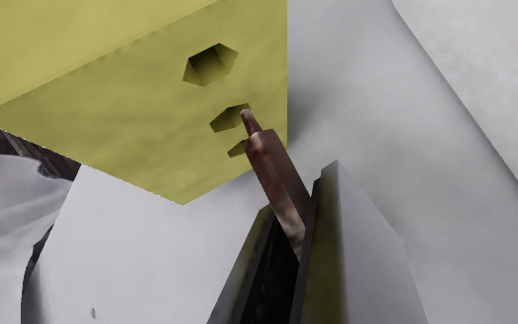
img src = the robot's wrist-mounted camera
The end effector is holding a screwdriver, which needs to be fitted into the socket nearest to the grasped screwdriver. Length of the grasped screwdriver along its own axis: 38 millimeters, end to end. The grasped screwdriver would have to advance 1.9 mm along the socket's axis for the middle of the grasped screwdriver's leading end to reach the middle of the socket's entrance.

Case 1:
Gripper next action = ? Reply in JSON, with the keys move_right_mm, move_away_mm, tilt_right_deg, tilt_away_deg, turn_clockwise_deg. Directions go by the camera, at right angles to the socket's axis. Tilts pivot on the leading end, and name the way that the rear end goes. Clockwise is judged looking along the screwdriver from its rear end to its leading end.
{"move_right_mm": -3.0, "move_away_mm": 3.9, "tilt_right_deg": 2, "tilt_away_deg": 5, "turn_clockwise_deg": 0}
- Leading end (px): (244, 112)
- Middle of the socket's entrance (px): (232, 118)
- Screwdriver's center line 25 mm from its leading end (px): (298, 217)
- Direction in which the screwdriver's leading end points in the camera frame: [-0.44, -0.86, 0.25]
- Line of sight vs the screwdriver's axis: 61°
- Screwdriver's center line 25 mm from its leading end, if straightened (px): (303, 216)
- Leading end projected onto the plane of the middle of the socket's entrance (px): (240, 104)
